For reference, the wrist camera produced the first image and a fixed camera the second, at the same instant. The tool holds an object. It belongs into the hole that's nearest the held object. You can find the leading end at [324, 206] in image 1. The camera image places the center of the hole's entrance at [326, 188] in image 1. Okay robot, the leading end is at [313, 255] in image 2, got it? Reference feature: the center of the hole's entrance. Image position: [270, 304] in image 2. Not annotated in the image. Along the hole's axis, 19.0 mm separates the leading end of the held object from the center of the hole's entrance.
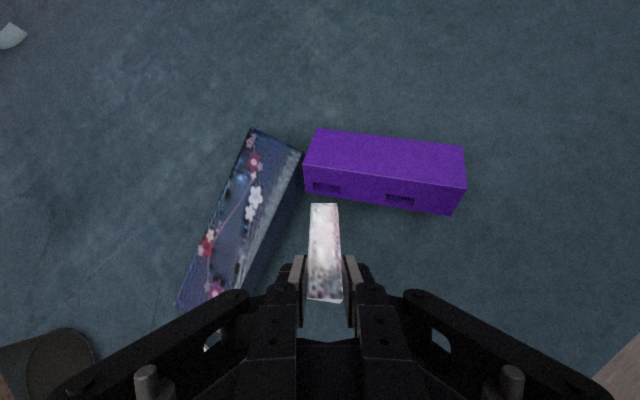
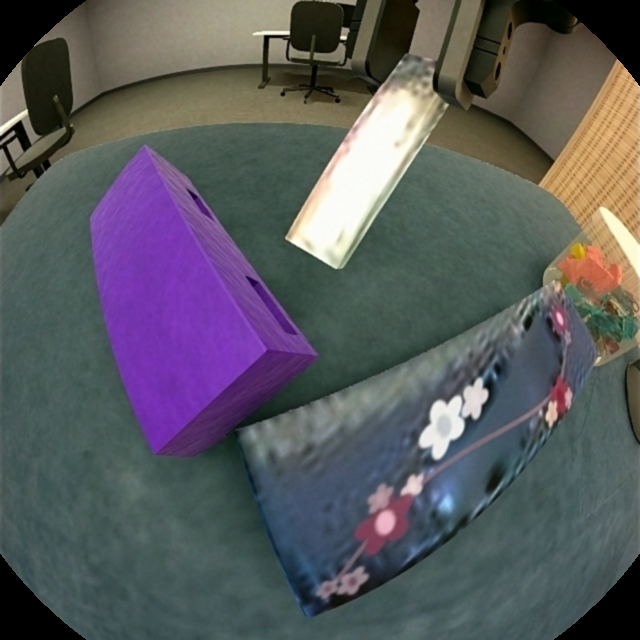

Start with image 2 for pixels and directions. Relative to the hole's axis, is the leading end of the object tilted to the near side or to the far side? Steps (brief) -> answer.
If it were straight, the object would be seen about 90° from end-on
It's seen about 86° from end-on
Its rear end leans 90 - 86 = 4° to the near side, so its leading end points to the far side
So: far side
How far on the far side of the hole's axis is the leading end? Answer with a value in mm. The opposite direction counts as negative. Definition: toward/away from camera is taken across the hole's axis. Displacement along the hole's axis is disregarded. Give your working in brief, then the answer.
Image 2: leading end at [313, 255], hole at [270, 304]
Image 1: leading end at [324, 206], hole at [326, 188]
Let g be the gap along the axis, d the offset away from image 2's camera, and s the offset downward in image 2
s ≈ -2.1 mm
In image 2 it looks 18.8 mm out along the axis: 0.97 g + 0.23 d = 18.8
In image 1 it looks 2.4 mm across the axis (right is positive): 0.65 d - 0.76 s = 2.4
Solving: g = 19.1 mm, d = 1.2 mm
So: 1.2
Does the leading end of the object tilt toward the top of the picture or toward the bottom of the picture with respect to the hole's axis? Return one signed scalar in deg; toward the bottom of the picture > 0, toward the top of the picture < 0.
18
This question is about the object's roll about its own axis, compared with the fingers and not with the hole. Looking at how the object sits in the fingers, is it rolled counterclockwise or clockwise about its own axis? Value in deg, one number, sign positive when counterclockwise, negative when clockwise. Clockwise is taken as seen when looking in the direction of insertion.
1
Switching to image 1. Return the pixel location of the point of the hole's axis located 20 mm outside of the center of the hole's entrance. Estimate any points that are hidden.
[320, 206]
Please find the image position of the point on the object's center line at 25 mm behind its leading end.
[324, 229]
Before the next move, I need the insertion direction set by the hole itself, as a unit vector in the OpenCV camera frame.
[0.24, -0.76, 0.60]
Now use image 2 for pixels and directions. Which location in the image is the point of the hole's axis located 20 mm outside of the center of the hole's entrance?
[321, 258]
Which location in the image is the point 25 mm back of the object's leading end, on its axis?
[357, 183]
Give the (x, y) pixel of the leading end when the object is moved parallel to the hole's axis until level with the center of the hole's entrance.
[266, 298]
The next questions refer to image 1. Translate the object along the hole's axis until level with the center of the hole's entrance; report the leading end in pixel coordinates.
[329, 188]
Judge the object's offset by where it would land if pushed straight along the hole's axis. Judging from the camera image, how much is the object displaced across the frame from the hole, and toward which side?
2.4 mm toward the right
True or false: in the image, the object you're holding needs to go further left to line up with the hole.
True
